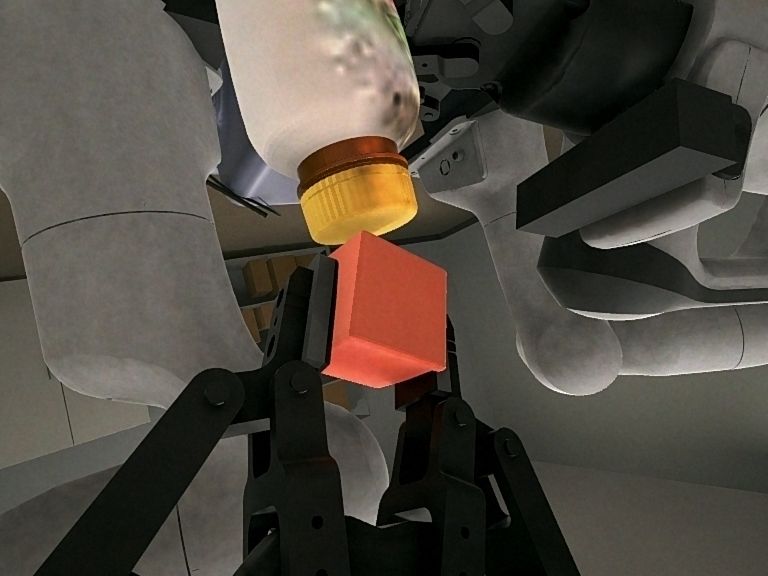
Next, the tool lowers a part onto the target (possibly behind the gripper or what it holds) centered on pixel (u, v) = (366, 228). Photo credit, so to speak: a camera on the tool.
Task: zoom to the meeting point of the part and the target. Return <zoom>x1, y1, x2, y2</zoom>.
<zoom>230, 170, 500, 440</zoom>
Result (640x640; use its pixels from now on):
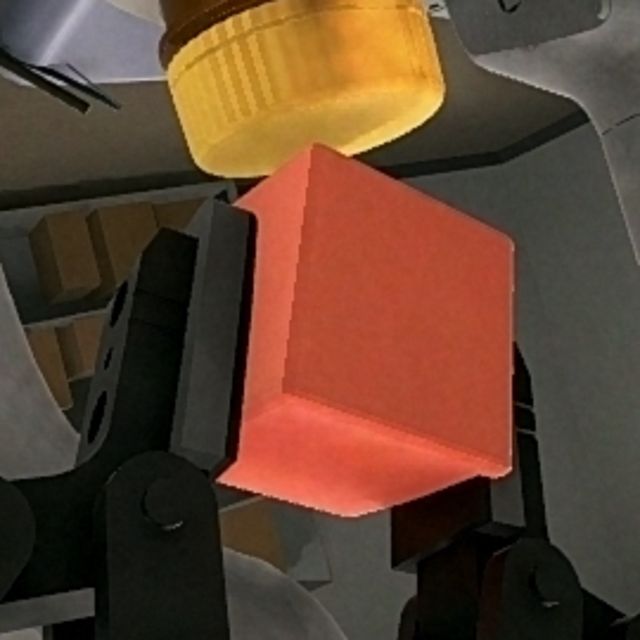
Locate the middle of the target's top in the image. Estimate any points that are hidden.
[322, 139]
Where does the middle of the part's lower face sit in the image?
[345, 238]
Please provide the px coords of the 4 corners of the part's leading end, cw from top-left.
[182, 239], [315, 134], [518, 236], [367, 314]
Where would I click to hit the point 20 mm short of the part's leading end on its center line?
[332, 363]
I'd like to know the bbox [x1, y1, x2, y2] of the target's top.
[199, 91, 445, 180]
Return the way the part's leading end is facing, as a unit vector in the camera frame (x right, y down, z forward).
[0.08, -0.88, 0.47]
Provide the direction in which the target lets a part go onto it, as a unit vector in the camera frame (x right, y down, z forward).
[-0.27, -0.96, 0.09]
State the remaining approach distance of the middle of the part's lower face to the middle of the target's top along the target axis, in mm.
15 mm
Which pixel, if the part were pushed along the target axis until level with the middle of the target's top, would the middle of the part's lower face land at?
[318, 140]
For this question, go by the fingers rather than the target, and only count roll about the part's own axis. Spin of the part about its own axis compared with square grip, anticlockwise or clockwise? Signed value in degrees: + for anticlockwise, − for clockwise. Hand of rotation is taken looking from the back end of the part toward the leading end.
-8
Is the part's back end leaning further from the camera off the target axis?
No
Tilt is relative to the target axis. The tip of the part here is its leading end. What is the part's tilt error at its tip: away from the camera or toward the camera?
The tip is off by 25° away from the camera.
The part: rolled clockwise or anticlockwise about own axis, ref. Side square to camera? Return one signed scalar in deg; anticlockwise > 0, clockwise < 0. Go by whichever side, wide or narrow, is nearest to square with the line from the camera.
-33
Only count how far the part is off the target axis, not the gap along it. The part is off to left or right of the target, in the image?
Left
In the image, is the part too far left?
Yes
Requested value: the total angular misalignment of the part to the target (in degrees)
30°
